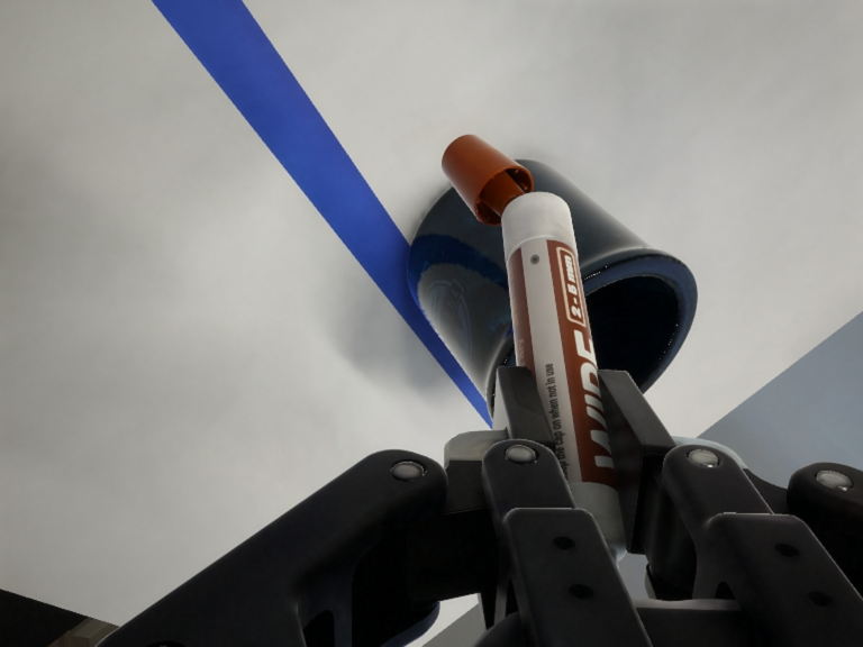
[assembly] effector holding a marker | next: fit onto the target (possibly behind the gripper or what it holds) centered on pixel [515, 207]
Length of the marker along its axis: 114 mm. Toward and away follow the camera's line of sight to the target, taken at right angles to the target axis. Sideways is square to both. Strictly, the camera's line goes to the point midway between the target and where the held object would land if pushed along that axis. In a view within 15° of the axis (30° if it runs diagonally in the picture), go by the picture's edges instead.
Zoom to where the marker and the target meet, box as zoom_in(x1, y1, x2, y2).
zoom_in(480, 140, 650, 310)
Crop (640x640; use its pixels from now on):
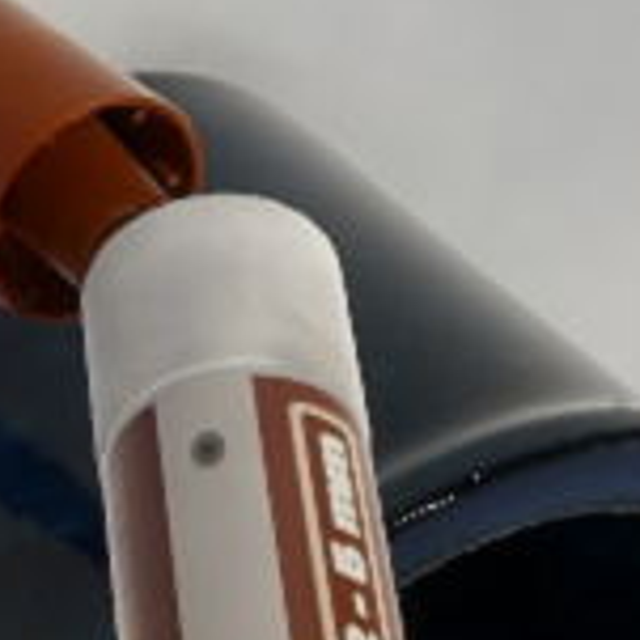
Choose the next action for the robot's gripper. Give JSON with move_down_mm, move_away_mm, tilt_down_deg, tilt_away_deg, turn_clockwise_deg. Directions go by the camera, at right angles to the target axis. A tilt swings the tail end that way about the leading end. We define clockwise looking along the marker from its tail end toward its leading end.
{"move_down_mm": 1.8, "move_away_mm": -0.8, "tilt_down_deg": -25, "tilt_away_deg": 12, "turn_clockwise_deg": 0}
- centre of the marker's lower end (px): (210, 290)
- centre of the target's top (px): (134, 253)
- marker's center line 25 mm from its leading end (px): (247, 558)
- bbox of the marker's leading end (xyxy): [81, 191, 339, 382]
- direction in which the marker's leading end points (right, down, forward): [-0.01, -0.77, 0.63]
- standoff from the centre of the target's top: 7 mm
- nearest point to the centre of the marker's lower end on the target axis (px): (186, 303)
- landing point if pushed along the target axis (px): (157, 239)
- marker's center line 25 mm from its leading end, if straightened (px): (424, 493)
